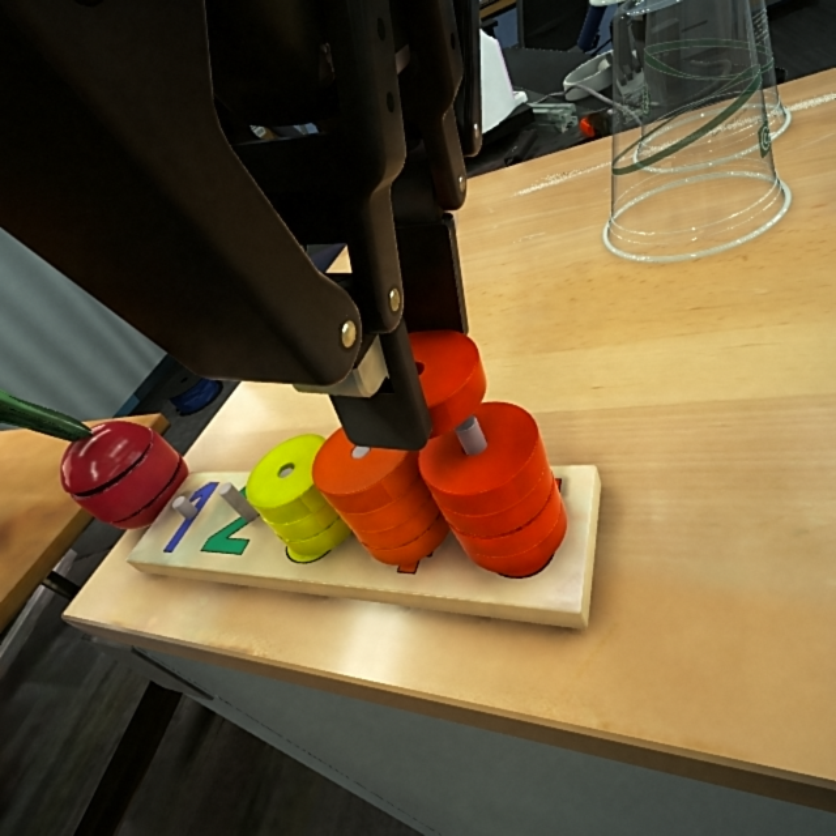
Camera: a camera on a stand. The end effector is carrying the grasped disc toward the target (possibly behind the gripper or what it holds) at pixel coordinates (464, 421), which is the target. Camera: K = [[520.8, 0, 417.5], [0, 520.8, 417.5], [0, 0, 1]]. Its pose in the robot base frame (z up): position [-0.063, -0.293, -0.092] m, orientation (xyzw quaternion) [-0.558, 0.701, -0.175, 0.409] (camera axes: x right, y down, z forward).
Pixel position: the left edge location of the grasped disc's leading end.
(362, 422)

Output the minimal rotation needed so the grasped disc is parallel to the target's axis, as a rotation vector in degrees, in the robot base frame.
[-4, 1, 0]

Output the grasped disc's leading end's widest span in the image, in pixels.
132 px

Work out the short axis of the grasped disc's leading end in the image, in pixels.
79 px

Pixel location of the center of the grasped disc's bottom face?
(422, 396)

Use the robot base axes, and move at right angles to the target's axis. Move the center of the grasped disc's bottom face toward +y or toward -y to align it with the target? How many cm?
-y, 0.85 cm

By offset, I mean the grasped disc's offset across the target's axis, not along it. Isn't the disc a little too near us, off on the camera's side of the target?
No

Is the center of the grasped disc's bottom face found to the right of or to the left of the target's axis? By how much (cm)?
Left, 0.73 cm

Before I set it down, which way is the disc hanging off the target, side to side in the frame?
Left

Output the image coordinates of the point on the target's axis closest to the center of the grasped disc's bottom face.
(453, 398)

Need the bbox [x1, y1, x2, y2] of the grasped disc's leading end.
[361, 355, 487, 444]

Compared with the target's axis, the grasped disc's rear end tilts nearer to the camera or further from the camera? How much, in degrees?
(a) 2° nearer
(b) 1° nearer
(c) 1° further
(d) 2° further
a

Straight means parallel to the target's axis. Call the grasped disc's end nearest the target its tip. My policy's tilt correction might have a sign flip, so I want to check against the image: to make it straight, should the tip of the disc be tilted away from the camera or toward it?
The tip should be tilted toward the camera.

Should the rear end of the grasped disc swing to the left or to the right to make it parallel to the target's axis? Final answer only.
Left

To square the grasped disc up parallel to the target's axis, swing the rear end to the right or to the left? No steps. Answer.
Left

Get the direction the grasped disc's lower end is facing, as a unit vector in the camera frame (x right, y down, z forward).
[0.30, 0.71, 0.63]

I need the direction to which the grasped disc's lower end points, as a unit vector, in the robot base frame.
[0.01, 0.08, -1.00]

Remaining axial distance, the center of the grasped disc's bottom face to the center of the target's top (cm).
0.92 cm

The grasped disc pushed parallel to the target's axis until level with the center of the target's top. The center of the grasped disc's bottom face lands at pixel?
(434, 419)
